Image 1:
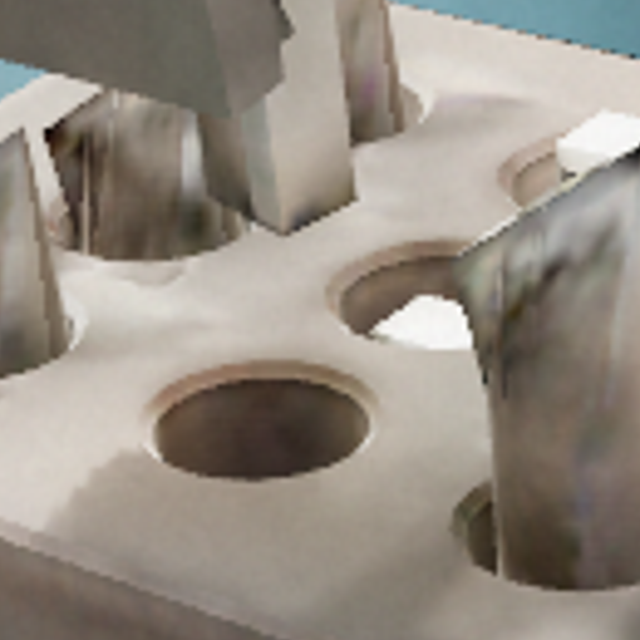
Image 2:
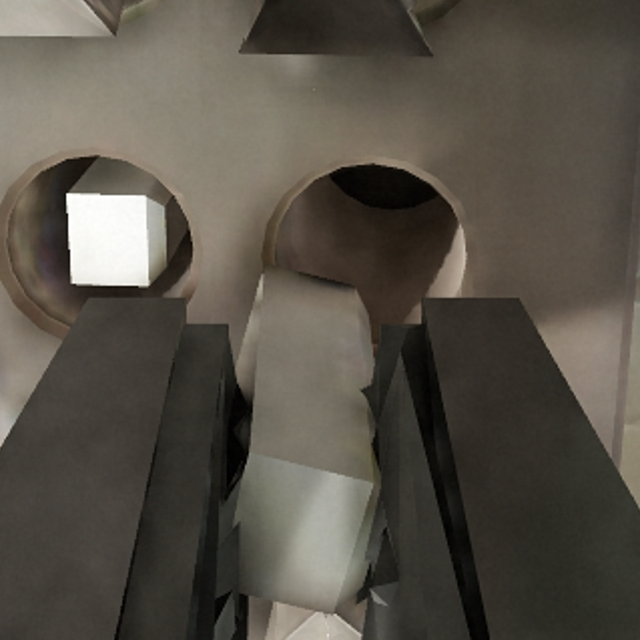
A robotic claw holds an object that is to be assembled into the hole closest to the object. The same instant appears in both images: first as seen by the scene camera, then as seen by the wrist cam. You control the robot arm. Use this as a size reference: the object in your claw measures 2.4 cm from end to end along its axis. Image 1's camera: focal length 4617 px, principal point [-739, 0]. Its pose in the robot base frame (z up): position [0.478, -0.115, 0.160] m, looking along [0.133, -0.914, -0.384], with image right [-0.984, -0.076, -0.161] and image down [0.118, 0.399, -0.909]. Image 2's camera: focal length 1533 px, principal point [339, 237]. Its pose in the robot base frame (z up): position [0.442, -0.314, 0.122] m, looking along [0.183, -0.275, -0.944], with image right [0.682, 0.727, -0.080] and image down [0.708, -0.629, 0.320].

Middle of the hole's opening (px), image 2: [369, 259]
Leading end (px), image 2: [304, 327]
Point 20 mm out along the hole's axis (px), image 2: [344, 395]
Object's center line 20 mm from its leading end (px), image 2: [303, 496]
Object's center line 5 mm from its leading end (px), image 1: [267, 123]
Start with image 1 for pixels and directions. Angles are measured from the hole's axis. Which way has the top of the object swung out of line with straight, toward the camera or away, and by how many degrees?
Toward the camera, 6°
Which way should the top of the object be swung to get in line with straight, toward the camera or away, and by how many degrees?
Away from the camera, 6°
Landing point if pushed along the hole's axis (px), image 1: [294, 399]
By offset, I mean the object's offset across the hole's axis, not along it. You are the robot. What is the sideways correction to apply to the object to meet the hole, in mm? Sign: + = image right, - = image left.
-2.0 mm
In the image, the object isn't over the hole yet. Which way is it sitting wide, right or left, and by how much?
Right, 2.0 mm
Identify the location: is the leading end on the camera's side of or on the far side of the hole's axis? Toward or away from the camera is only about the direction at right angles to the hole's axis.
Far side
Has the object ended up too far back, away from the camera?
Yes
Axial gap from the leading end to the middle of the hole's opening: 12.1 mm
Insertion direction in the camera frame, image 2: [0.08, -0.32, 0.94]
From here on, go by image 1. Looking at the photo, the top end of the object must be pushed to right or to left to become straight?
right
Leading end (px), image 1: [277, 202]
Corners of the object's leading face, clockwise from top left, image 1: [198, 204], [286, 160], [358, 200], [269, 246]
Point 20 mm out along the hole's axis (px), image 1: [229, 88]
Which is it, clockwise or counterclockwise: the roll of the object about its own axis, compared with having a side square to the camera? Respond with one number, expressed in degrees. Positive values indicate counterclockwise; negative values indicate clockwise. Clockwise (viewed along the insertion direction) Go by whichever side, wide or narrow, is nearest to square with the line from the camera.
35
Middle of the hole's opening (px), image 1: [259, 419]
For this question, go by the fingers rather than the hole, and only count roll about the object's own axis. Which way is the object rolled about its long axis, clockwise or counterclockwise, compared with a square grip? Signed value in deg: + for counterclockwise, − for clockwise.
-15
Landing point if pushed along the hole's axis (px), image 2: [324, 253]
